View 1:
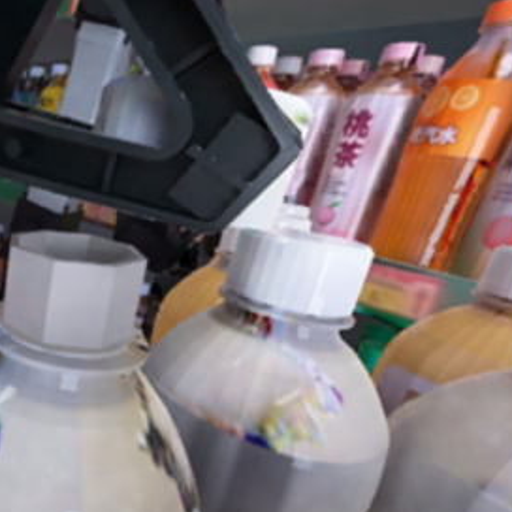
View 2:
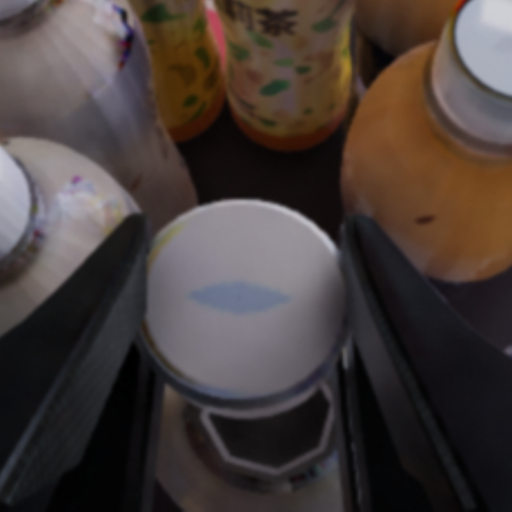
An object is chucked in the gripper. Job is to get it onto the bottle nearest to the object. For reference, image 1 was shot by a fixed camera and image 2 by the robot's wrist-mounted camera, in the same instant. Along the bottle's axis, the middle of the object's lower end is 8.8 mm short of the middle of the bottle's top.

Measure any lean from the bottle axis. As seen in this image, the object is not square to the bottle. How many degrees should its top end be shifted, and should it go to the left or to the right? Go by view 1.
3.5 degrees, to the left
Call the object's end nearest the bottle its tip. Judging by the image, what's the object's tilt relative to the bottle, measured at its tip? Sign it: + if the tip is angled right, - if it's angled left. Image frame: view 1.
-3.5°
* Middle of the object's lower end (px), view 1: (168, 209)
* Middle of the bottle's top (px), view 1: (75, 245)
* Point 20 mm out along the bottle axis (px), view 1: (94, 131)
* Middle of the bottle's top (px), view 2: (270, 410)
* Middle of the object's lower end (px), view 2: (246, 325)
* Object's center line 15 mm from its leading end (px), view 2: (240, 303)
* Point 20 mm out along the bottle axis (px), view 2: (270, 408)
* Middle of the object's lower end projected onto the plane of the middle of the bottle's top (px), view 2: (248, 332)
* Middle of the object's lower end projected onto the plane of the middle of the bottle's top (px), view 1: (157, 258)
